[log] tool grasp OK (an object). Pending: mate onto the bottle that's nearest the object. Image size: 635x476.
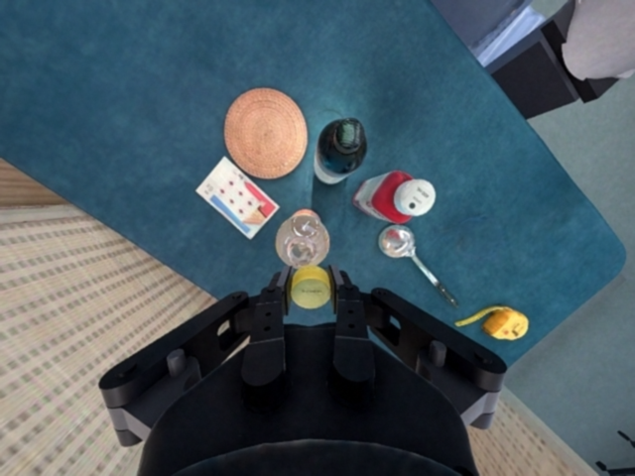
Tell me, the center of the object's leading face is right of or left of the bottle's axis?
right

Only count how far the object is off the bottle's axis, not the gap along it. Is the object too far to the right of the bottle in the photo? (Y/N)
Y

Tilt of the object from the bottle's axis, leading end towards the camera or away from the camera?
towards

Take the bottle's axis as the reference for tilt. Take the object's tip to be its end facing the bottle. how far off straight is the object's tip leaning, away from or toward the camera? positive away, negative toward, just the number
-13.4°

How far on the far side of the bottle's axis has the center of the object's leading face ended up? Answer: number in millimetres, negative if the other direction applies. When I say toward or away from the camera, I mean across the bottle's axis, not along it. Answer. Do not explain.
12.2

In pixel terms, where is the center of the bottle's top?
(300, 254)

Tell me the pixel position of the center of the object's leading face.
(310, 280)

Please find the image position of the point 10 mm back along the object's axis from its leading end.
(310, 288)

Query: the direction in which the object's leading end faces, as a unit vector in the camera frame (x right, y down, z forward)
[-0.04, -0.43, 0.90]

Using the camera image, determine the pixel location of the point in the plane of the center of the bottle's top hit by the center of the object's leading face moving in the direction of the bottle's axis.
(310, 266)
